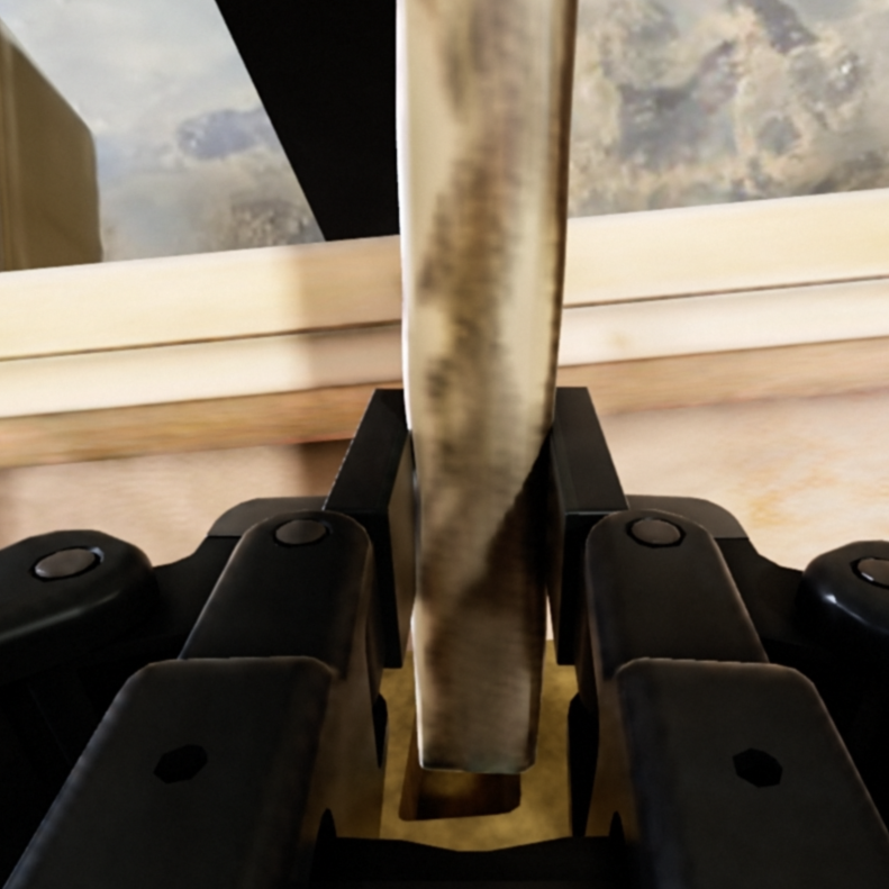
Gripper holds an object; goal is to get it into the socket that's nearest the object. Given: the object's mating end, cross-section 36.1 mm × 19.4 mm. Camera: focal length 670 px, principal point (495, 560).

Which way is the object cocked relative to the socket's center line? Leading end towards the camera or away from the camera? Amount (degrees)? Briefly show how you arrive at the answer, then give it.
If it were straight, the object would be seen about 54° from end-on
It's seen about 55° from end-on
Its tail end leans 55 - 54 = 1° away from the camera, so its leading end points towards the camera
=> towards, 1°
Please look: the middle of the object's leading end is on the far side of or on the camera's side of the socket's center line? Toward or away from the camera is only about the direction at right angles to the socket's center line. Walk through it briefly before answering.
Leading end at (485, 707), socket at (464, 742)
Gap along the axis ≈ 10.5 mm
Pushed straight in, it lands at (490, 753)
Its miss has a component of 14.9 px towards the camera
Scale that way ≈ 3.47 px/mm
Offset = 14.9 / 3.47 = 4.3 mm
=> camera's side
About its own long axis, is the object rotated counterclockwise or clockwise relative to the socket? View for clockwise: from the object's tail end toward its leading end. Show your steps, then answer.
Across its leading end, its midline runs from (431, 704) to (539, 709)
Matched to the socket, that would run from (431, 706) to (539, 708)
So it's rolled about 3° clockwise
=> clockwise
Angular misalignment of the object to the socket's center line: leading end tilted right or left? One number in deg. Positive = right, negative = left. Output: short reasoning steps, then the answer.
Leading end at (485, 707)
50 mm back along its center line: (489, 429)
If it were straight, that would be at (451, 433)
The difference has a component of 38.3 px right
At about 6.64 px/mm, that's 38.3 / 6.64 = 5.8 mm
Its tail end leans asin(5.8 / 50) = 7° that way, so its leading end points left
=> -7
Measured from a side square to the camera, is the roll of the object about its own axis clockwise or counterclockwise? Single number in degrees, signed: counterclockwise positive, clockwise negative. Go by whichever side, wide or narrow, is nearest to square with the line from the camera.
-3
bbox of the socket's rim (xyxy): [395, 681, 523, 822]
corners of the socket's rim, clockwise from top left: (419, 688), (517, 681), (523, 813), (395, 822)
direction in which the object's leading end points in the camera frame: [-0.02, 0.92, 0.38]
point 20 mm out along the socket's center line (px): (451, 653)
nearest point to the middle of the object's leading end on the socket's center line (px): (457, 697)
